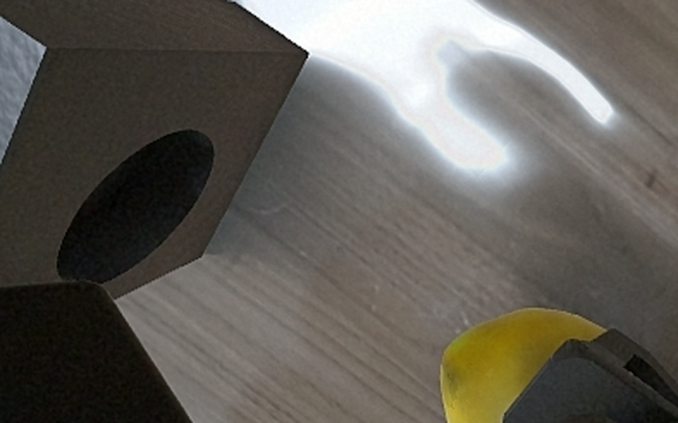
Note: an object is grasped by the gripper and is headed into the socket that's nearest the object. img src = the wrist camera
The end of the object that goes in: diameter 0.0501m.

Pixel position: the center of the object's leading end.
(445, 351)
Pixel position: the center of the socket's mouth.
(144, 208)
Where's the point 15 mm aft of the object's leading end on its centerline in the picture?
(490, 375)
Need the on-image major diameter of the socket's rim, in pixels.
205 px
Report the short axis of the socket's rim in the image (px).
86 px
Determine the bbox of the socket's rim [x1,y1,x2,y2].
[57, 129, 214, 287]
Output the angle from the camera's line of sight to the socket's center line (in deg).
66 degrees
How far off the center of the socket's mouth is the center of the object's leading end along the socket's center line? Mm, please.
90.3 mm
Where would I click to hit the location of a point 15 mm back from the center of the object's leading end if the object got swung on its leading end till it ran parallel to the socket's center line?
(490, 380)
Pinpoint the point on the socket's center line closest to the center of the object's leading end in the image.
(418, 390)
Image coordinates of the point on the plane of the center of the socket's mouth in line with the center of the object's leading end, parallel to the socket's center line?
(170, 166)
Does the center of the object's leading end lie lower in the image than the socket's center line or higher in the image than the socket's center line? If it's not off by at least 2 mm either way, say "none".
higher
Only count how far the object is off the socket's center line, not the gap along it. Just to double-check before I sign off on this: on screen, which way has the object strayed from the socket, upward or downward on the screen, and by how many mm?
Upward, 13.0 mm
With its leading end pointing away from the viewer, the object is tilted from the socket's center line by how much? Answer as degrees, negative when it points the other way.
-9
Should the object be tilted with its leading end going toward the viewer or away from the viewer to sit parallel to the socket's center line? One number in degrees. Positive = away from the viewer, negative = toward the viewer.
9
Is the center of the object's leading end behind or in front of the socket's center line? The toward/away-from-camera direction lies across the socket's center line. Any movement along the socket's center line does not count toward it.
in front
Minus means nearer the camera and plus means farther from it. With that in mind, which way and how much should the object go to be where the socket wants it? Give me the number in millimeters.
+5.0 mm
